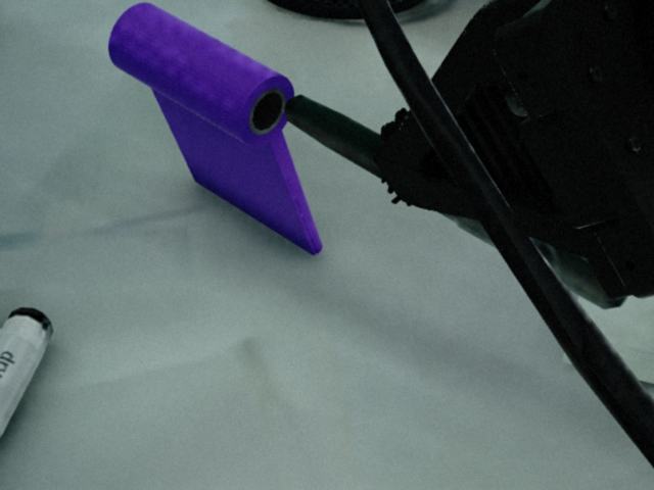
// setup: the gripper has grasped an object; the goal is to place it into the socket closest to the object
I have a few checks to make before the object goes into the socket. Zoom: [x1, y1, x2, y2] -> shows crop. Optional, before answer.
[230, 0, 410, 180]
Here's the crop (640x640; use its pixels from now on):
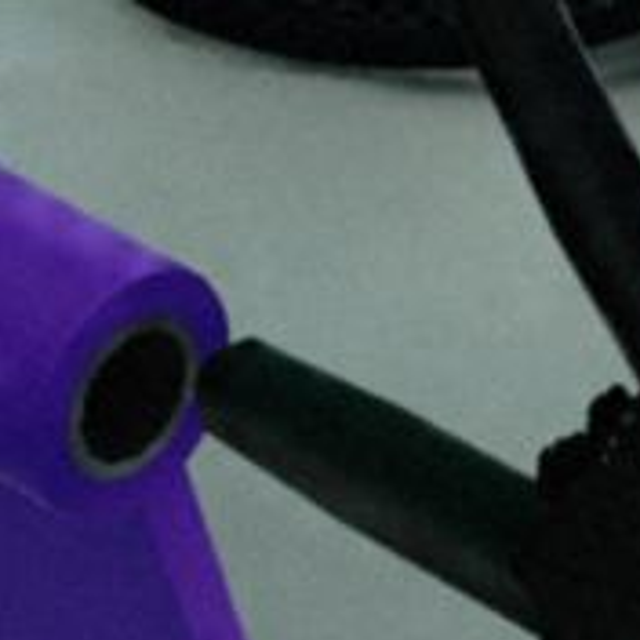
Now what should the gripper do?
Tilt the object's back end 14 deg nearer to the camera, pivoting on its leading end. Move the object 4.5 mm toward the bottom of the picture and 3.1 mm nearer to the camera. Then guide it straight in.
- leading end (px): (209, 372)
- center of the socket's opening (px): (134, 397)
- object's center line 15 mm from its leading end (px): (369, 462)
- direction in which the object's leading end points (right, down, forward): [-0.82, -0.48, 0.32]
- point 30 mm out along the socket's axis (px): (419, 559)
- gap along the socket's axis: 2.8 mm
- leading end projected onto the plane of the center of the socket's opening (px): (183, 357)
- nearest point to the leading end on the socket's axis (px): (159, 411)
